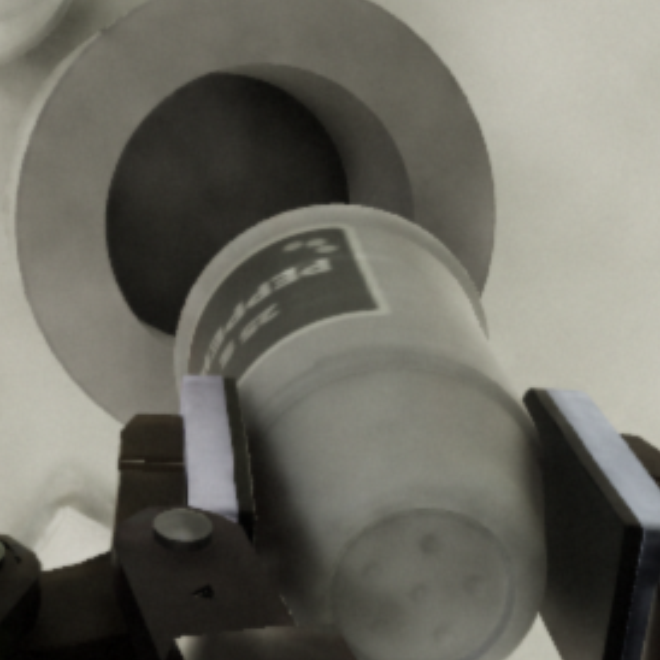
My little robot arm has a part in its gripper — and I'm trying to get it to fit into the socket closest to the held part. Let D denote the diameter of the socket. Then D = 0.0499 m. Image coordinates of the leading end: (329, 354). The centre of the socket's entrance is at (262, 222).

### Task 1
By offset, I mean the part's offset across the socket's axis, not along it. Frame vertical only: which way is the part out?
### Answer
Toward the bottom
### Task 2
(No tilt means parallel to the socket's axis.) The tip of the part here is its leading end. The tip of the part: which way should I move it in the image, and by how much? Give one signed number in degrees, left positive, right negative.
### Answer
7°
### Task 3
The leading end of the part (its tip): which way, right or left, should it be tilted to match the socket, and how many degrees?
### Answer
Left, 7°
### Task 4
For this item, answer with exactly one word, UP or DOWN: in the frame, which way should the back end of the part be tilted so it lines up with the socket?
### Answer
UP
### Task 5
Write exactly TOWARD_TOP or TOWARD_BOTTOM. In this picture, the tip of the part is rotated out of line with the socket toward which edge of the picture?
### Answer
TOWARD_TOP
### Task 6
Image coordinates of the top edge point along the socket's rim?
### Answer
(263, 63)
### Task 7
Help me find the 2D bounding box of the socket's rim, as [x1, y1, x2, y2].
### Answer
[106, 64, 413, 377]
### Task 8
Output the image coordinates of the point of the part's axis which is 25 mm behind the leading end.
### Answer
(353, 417)
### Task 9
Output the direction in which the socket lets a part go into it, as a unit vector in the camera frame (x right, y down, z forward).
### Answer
[-0.14, -0.11, 0.98]
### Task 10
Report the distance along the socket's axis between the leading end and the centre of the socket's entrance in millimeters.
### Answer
Hard to tell when looking along the axis: about 1 to 24 mm. A look from the side would help.
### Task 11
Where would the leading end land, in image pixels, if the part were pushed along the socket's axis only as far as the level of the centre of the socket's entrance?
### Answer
(305, 339)
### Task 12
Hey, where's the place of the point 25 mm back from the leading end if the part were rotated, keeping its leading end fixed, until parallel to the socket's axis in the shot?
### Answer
(379, 384)
